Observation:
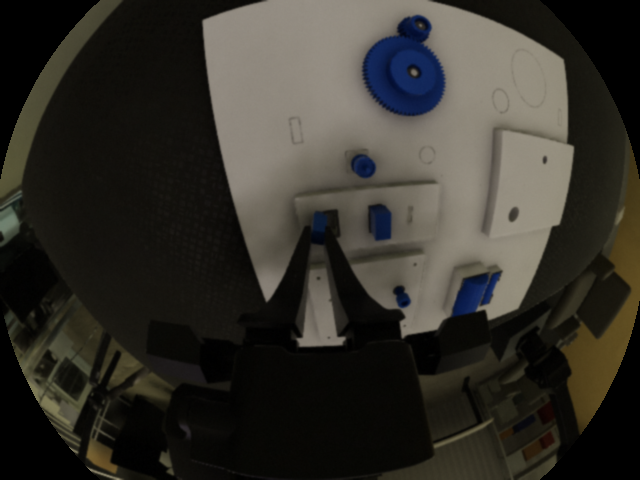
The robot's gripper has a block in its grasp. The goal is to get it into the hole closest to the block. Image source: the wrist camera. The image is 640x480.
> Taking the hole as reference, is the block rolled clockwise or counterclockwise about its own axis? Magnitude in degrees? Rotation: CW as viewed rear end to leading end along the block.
clockwise, 19°
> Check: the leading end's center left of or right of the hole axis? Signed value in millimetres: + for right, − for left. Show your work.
Leading end at [317, 222], hole at [331, 224]
Gap along the axis ≈ 1.6 mm
Pushed straight in, it lands at [317, 221]
Its miss has a component of 13.9 px left
Scale that way ≈ 1.3 px/mm
Offset = 13.9 / 1.3 = 10.7 mm
Answer: -10.7
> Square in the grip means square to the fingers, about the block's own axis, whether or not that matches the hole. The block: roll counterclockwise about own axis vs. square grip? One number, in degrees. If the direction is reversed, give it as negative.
-12
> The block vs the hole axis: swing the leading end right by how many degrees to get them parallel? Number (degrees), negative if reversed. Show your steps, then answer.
Leading end at [317, 222]
20 mm back along its center line: [317, 233]
If it were straight, that would be at [317, 234]
The difference has a component of 0.3 px right
At about 1.47 px/mm, that's 0.3 / 1.47 = 0.2 mm
Its rear end leans asin(0.2 / 20) = 1° that way, so its leading end points left
Answer: +1
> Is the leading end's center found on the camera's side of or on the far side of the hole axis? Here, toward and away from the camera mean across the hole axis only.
camera's side
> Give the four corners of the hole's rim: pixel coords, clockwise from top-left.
[325, 213], [335, 212], [337, 235], [327, 236]
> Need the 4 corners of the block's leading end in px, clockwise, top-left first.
[315, 210], [323, 212], [318, 234], [310, 232]
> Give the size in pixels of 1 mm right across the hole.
1.3
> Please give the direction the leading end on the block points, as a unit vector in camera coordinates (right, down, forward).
[-0.04, -0.46, 0.89]
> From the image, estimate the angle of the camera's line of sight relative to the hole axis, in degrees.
25°
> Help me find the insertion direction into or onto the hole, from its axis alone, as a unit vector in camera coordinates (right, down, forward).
[-0.03, -0.48, 0.88]
